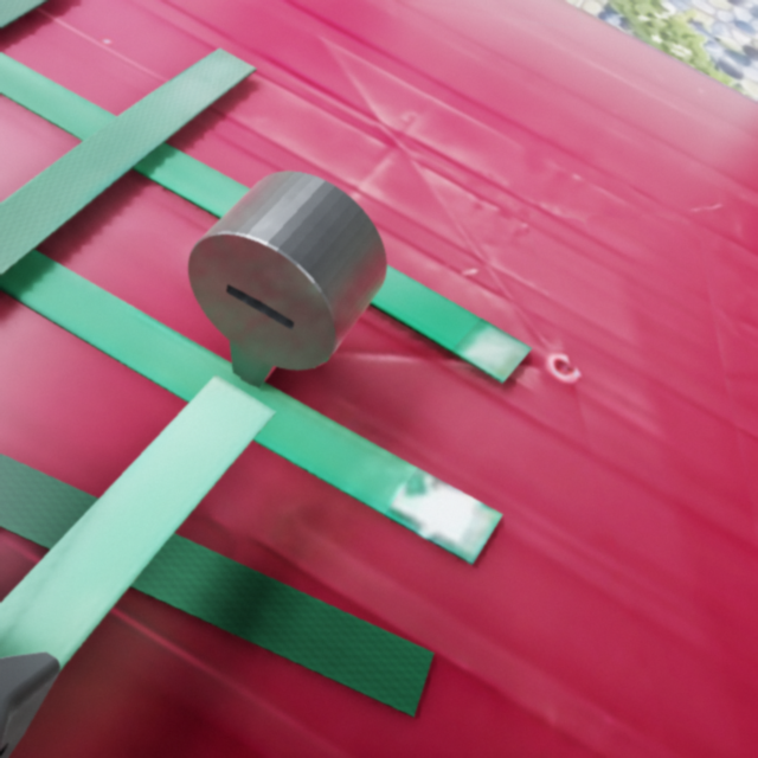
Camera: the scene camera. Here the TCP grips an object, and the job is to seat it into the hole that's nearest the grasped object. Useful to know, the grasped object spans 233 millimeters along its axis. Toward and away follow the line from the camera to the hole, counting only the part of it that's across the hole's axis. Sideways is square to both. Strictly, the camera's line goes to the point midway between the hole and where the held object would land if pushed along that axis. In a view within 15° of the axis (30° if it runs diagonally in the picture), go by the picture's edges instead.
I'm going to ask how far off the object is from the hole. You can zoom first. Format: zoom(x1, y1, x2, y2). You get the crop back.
zoom(60, 190, 420, 550)
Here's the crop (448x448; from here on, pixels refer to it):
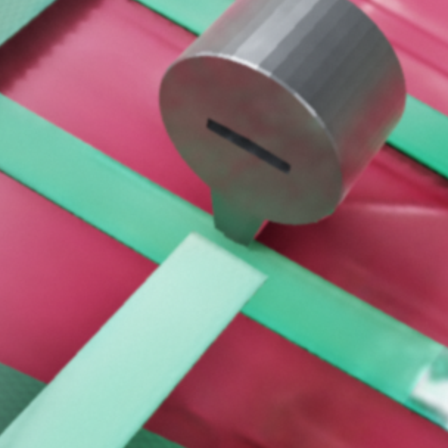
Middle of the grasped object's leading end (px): (230, 254)
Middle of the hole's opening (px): (248, 145)
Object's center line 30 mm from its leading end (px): (126, 371)
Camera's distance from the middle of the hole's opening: 19.2 cm
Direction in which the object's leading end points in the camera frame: [0.44, -0.61, 0.66]

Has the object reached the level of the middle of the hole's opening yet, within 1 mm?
No
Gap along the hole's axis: 22 mm
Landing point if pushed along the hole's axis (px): (291, 176)

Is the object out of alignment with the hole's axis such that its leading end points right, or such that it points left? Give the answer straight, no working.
Right

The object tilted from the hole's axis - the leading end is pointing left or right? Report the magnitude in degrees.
Right, 3°

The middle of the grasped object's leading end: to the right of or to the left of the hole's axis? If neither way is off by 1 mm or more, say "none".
Right

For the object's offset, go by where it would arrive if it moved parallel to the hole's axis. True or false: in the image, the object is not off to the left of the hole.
True

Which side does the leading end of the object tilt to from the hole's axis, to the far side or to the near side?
Far side

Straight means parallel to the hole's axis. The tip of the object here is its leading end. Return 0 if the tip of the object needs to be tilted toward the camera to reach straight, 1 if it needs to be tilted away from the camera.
0
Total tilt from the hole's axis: 5°
